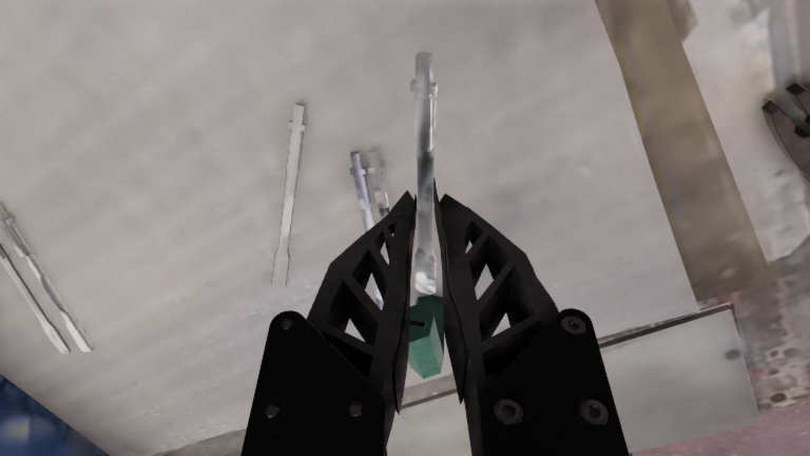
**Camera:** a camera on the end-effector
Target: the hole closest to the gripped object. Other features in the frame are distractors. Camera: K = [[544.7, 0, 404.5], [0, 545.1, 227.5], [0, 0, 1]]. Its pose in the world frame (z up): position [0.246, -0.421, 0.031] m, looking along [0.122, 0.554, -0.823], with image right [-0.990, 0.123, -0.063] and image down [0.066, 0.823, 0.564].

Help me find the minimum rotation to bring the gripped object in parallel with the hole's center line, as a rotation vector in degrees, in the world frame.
[-15, 3, 6]

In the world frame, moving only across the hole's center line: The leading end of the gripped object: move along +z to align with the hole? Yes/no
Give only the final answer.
Yes

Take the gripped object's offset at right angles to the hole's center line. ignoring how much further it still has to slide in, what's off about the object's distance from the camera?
it's too far

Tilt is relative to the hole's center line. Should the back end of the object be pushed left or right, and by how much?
Left, 10°

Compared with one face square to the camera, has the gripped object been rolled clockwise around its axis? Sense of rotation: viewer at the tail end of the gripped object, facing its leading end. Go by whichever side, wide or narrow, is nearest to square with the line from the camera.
Yes

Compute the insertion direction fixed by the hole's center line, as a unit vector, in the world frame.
[0.00, 0.91, -0.42]

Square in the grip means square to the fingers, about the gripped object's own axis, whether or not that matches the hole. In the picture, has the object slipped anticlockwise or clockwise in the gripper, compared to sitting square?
clockwise

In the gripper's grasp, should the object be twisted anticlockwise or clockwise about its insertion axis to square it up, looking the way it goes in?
Anticlockwise

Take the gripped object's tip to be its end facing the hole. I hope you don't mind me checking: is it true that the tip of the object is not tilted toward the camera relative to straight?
No

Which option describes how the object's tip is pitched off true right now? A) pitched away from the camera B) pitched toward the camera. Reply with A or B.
B

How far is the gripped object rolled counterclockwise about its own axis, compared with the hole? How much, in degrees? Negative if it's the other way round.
-5

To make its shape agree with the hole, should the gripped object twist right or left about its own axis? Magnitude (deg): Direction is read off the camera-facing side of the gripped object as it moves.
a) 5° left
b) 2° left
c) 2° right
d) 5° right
d
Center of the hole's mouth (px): (413, 322)
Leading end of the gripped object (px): (425, 292)
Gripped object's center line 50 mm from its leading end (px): (425, 189)
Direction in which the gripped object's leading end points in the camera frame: [0.03, 0.71, 0.70]
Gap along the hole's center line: 10.0 mm
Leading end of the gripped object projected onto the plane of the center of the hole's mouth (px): (427, 302)
